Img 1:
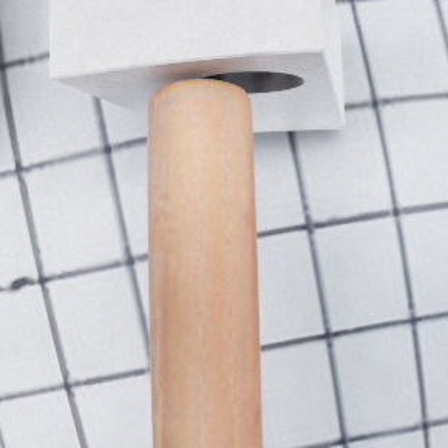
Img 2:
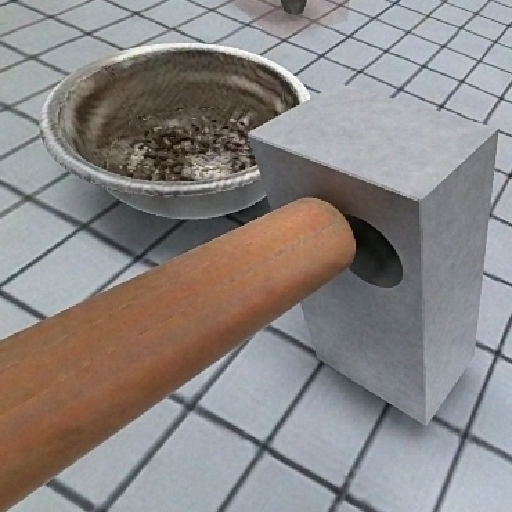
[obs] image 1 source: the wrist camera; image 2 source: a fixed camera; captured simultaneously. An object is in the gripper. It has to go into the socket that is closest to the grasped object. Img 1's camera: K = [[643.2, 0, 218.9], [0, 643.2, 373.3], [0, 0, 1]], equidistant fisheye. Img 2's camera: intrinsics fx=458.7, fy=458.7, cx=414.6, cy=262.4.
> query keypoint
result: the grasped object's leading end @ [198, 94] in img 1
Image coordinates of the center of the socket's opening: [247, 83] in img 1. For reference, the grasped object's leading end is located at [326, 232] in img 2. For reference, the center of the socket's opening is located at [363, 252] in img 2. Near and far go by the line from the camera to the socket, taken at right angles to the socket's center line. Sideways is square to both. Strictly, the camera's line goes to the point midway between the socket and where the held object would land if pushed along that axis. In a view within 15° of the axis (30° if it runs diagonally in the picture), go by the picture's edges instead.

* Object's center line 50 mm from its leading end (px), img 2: [186, 313]

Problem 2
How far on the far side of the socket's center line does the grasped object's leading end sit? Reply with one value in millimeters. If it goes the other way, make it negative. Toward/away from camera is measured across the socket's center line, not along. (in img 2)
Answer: 4

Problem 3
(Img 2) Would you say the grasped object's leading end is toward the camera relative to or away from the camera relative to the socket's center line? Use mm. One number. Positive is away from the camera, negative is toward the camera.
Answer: 4
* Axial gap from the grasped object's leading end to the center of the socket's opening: 3 mm

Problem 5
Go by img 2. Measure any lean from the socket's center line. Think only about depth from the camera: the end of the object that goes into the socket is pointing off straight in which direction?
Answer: Away from the camera
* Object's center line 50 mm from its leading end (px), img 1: [202, 279]
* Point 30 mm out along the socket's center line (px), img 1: [251, 193]
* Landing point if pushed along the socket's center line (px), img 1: [198, 83]

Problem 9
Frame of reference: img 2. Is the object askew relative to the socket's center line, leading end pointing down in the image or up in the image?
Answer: Down

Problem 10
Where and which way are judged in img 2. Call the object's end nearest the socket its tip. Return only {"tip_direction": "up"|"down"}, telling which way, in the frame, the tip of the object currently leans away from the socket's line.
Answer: {"tip_direction": "down"}
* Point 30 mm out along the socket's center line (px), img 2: [296, 314]
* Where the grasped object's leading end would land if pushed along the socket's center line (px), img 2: [332, 227]

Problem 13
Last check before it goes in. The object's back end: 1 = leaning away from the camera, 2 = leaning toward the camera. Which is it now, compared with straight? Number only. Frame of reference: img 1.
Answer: 2
